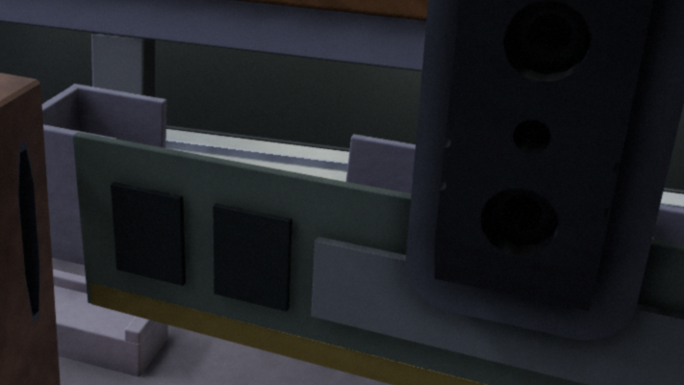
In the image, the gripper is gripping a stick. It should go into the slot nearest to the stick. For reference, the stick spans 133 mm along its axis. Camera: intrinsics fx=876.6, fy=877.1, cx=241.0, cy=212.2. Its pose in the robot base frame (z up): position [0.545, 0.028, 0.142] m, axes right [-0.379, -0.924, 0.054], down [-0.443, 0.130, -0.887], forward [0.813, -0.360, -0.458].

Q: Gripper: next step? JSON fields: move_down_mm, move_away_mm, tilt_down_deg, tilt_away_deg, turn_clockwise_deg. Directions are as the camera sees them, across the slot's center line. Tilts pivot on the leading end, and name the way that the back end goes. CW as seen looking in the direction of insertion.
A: {"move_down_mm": 3.6, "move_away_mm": 2.4, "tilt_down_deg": 0, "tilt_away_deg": 6, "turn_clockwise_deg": 0}
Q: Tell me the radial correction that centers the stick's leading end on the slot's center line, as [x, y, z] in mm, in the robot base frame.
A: [0.1, -0.1, -4.3]
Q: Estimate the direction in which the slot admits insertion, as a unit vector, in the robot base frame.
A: [0.66, 0.75, 0.00]
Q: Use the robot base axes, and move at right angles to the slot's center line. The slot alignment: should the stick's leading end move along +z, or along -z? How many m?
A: -z, 0.0043 m
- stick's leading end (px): (82, 221)
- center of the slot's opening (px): (29, 236)
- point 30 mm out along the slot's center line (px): (234, 283)
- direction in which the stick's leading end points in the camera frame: [-0.91, -0.19, 0.36]
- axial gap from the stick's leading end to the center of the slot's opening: 0.0083 m
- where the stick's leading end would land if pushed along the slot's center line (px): (27, 209)
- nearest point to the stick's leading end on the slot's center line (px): (83, 248)
